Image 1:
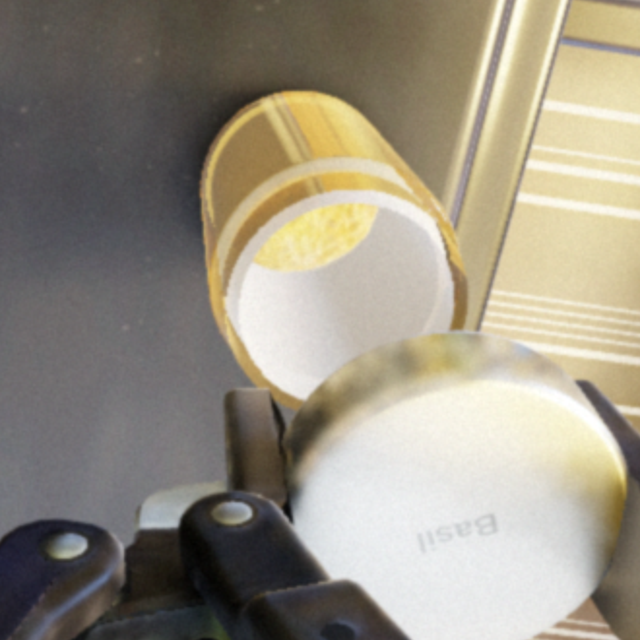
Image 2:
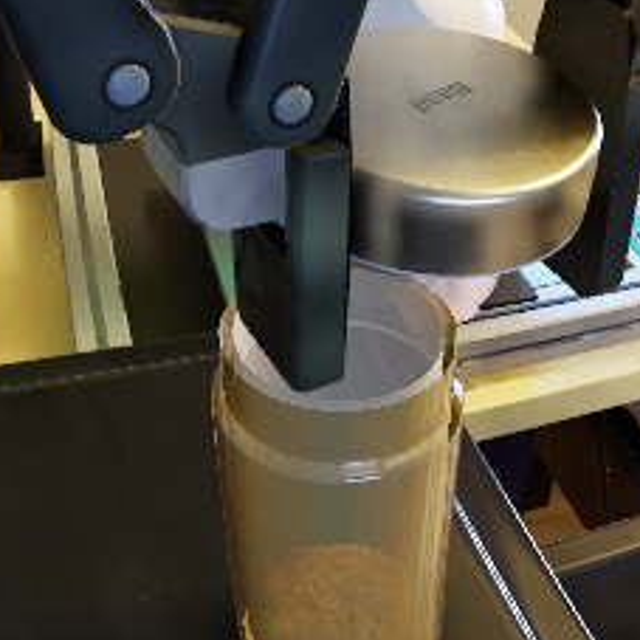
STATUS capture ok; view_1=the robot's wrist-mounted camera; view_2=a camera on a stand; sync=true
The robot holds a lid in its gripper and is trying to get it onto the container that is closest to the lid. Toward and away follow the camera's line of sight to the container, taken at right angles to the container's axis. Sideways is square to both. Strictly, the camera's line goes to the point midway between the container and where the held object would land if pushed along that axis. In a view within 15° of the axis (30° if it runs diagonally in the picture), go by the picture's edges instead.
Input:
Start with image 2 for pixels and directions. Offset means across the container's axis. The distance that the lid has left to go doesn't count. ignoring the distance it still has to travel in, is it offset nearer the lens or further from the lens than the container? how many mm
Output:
nearer the lens, 6.7 mm
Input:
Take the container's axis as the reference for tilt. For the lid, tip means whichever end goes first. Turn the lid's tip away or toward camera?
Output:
toward
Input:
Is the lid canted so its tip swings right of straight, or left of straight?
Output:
Left
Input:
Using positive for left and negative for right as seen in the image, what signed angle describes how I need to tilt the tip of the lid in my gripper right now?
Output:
-2°
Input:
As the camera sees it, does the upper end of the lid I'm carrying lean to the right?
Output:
Yes
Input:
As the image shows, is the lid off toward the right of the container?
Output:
Yes
